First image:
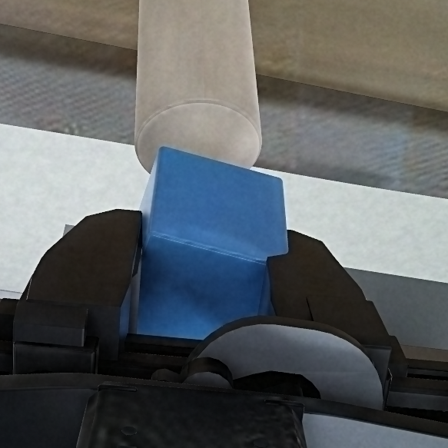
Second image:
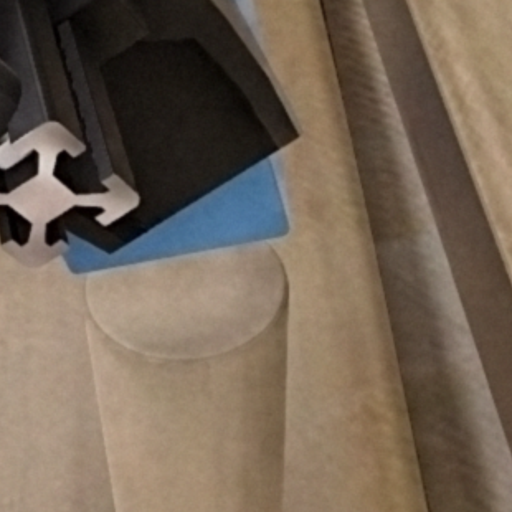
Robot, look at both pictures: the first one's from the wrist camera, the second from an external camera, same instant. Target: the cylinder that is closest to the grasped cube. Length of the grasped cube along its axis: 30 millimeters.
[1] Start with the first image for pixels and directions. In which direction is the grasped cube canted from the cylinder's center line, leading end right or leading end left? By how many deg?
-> 3° right
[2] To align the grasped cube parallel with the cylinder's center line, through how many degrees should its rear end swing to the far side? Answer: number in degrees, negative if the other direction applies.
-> 14
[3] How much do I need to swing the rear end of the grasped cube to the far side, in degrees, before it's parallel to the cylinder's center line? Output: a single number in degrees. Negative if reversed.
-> 14
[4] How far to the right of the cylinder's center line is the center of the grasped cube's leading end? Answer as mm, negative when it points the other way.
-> 0.5
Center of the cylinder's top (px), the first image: (198, 148)
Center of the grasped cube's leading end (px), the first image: (202, 213)
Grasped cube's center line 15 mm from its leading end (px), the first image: (200, 256)
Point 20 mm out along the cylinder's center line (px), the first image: (200, 214)
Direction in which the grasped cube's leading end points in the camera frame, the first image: [0.08, -0.60, 0.79]
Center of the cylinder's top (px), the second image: (185, 282)
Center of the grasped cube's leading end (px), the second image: (176, 176)
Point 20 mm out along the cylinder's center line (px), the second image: (178, 176)
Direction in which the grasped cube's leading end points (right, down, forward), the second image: [0.21, 0.56, 0.80]
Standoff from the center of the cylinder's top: 19.6 mm
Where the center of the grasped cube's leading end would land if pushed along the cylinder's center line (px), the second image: (183, 279)
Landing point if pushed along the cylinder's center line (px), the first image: (200, 148)
